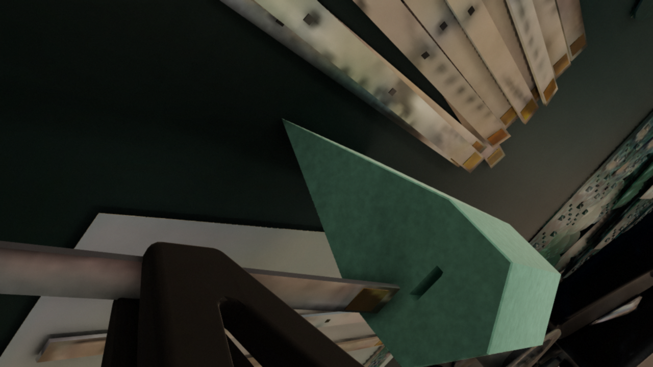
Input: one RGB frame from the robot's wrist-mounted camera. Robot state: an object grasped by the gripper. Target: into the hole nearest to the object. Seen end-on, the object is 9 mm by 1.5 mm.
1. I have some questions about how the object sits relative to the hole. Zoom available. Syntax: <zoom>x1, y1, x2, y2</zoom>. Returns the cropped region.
<zoom>310, 197, 480, 367</zoom>
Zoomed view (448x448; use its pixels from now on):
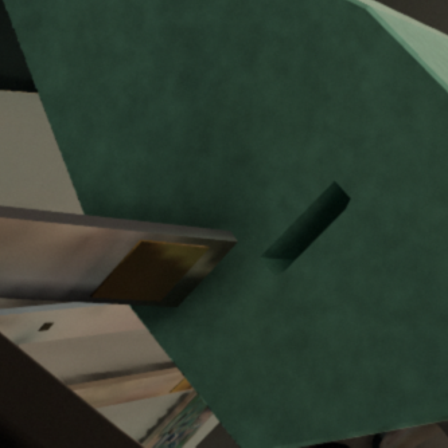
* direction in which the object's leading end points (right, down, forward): [0.68, 0.18, 0.72]
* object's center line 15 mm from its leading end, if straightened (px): [124, 266]
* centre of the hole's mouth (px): [305, 229]
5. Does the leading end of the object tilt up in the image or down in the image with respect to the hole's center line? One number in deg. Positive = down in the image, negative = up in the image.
1
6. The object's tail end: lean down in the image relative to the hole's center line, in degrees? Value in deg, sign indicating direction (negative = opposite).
-1
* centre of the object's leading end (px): [203, 269]
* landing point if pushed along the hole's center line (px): [212, 269]
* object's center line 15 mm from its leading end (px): [96, 260]
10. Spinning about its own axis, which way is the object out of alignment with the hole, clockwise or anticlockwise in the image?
It's out clockwise.
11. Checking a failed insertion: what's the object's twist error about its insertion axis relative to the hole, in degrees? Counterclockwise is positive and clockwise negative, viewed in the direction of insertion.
-2°
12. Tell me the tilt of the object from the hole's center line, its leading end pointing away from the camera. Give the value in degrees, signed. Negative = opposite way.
-11
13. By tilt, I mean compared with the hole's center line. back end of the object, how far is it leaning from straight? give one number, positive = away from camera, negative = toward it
+11°
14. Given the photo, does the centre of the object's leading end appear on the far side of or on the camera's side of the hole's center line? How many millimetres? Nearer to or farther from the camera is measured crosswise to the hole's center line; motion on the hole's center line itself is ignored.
far side, 9.0 mm
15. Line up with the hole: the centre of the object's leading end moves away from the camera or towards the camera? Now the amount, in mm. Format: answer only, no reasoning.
towards, 9.0 mm
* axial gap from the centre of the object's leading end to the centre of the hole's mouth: 1.8 mm
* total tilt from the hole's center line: 11°
